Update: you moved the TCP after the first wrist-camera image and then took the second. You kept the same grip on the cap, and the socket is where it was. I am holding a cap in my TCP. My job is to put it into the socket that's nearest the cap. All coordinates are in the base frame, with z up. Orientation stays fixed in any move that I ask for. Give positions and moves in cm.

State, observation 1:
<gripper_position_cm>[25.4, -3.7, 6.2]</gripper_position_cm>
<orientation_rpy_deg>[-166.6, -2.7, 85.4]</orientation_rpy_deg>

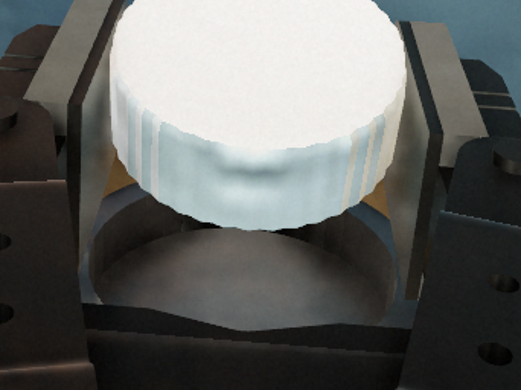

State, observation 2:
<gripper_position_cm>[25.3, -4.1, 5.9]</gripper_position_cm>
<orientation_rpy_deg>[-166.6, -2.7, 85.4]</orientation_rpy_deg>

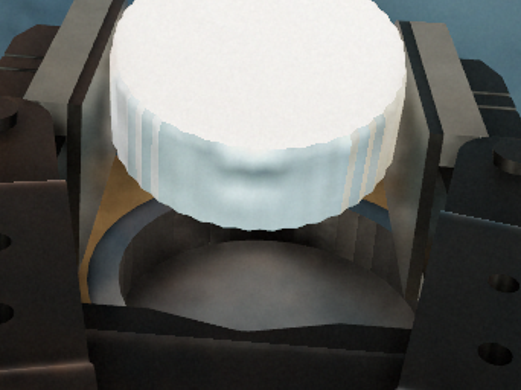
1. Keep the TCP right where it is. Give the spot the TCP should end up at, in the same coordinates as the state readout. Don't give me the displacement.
[25.3, -4.1, 5.9]

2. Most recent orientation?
[-166.6, -2.7, 85.4]

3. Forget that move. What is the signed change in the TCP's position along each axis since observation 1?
[-0.1, -0.4, -0.3]
